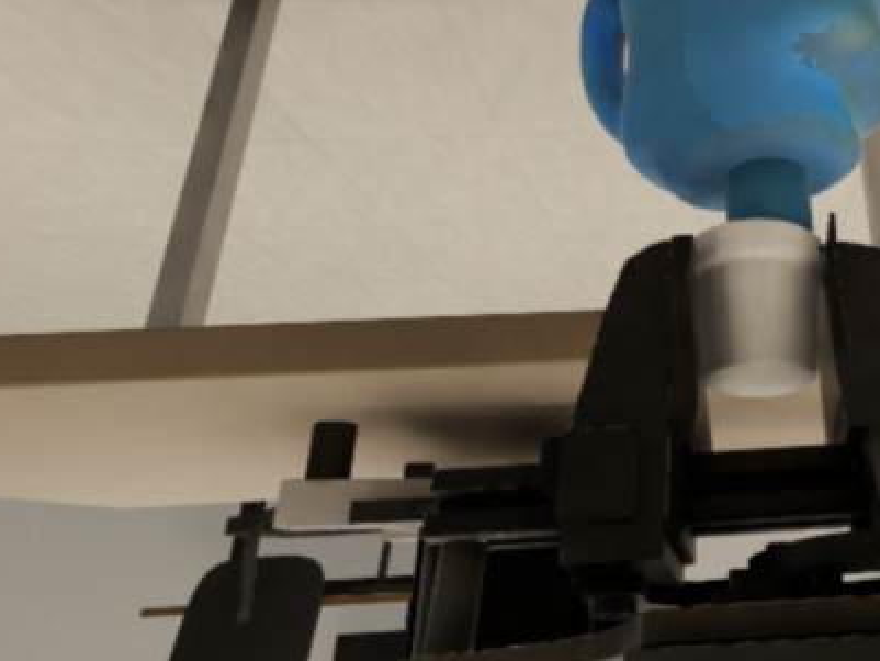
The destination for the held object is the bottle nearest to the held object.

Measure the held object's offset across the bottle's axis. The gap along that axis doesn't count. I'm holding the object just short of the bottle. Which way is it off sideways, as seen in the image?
Left.

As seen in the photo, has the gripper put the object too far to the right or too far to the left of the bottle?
It has put it too far to the left.

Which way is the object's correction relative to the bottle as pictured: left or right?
Right

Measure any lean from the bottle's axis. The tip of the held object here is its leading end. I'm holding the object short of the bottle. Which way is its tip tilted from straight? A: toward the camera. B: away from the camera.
B

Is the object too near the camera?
No

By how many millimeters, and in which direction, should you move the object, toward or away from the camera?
1.5 mm toward the camera
